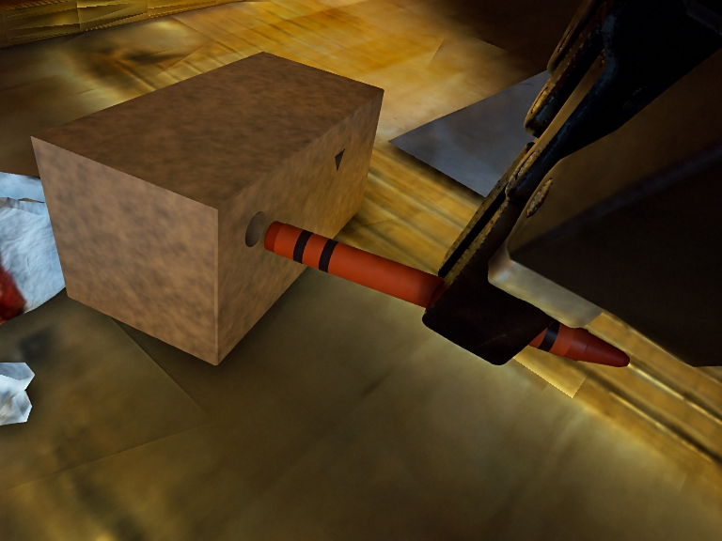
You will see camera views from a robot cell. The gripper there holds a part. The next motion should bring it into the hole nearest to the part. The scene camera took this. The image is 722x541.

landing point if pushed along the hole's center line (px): [255, 229]
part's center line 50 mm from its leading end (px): [469, 305]
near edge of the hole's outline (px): [247, 226]
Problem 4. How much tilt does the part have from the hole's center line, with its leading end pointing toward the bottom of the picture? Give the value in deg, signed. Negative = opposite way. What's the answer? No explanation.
+2.0
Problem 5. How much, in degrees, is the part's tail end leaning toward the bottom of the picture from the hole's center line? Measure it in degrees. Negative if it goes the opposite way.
-2.0
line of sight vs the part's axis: 71.2 degrees
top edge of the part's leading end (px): [275, 220]
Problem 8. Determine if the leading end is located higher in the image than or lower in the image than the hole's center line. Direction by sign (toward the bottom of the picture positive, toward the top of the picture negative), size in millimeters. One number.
0.0
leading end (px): [269, 234]
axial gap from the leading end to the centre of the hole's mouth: 4.1 mm
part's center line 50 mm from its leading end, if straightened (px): [467, 313]
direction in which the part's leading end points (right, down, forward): [-0.93, -0.33, 0.14]
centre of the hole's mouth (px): [255, 229]
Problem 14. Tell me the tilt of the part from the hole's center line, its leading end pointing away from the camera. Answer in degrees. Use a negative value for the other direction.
-4.1
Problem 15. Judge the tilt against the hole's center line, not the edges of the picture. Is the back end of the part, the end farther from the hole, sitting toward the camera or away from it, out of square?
Away from it
